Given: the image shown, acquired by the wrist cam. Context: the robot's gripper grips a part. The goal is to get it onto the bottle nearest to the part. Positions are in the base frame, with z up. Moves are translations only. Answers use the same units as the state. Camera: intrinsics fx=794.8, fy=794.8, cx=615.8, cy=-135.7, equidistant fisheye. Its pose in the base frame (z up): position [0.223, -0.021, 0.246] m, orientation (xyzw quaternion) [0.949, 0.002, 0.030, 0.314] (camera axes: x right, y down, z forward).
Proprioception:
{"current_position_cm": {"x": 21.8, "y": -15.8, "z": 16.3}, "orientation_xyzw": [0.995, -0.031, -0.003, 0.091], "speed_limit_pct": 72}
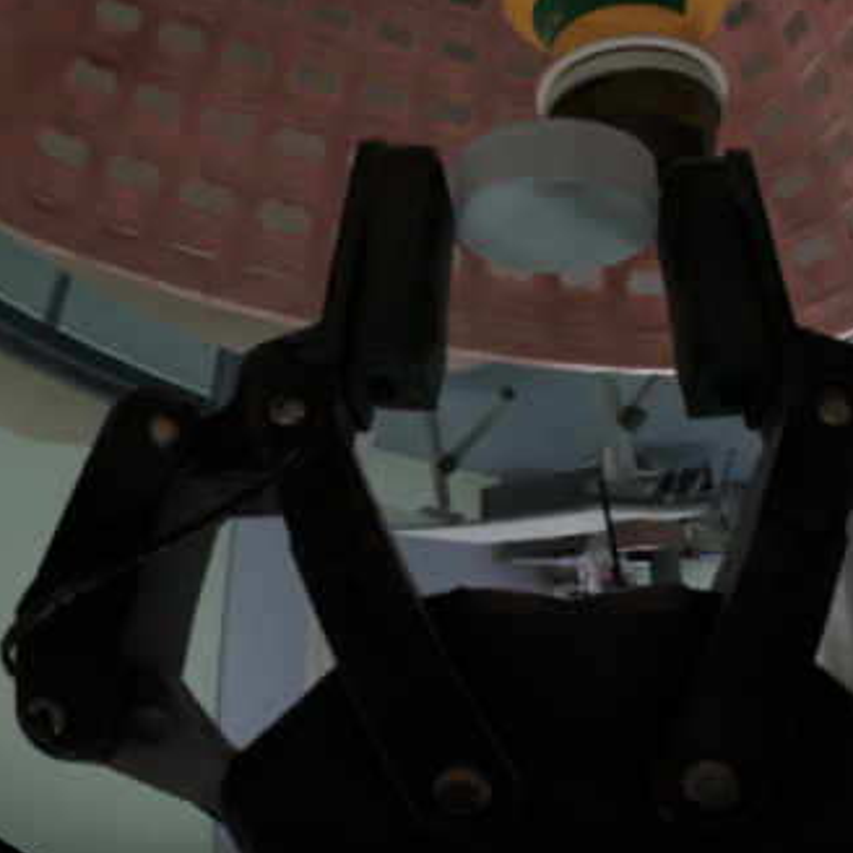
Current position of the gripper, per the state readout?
{"x": 21.8, "y": -15.8, "z": 16.3}
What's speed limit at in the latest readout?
72%
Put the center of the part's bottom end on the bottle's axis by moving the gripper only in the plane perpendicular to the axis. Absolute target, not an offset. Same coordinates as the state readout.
{"x": 23.5, "y": -16.6, "z": 16.3}
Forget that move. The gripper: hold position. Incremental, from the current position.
{"x": 0.0, "y": 0.0, "z": 0.0}
